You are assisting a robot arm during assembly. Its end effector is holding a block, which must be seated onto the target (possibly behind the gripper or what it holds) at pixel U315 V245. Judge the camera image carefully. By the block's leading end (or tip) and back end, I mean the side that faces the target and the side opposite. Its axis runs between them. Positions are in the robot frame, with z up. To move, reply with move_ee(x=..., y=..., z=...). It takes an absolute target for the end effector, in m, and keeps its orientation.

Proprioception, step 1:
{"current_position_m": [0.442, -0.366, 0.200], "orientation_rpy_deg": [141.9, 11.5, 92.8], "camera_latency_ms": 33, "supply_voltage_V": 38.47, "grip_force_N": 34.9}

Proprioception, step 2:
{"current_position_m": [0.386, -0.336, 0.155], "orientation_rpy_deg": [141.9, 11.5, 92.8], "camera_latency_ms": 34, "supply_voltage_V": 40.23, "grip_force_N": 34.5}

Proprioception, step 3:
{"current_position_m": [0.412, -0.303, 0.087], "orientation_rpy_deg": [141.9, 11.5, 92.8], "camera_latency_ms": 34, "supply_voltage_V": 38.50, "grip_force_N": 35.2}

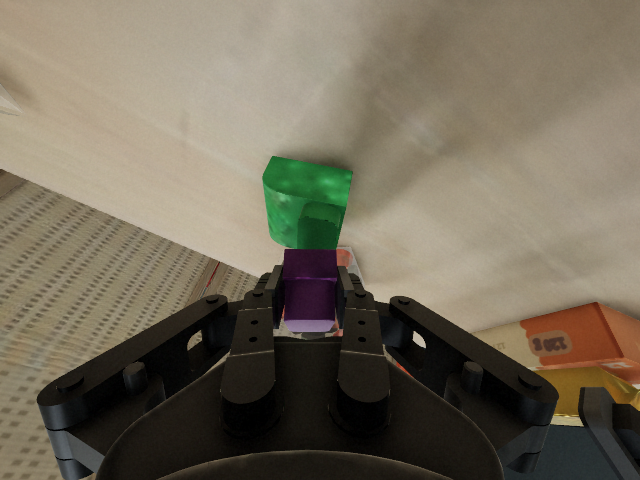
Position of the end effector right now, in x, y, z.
[0.412, -0.303, 0.087]
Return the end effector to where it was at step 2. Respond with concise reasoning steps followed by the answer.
Now at [0.412, -0.303, 0.087]
Move by [-0.026, -0.033, 0.068]
x: 0.412 - 0.026 = 0.386
y: -0.303 - 0.033 = -0.336
z: 0.087 + 0.068 = 0.155
Answer: move_ee(x=0.386, y=-0.336, z=0.155)
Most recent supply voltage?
38.50 V
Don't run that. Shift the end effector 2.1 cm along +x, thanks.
move_ee(x=0.433, y=-0.303, z=0.087)
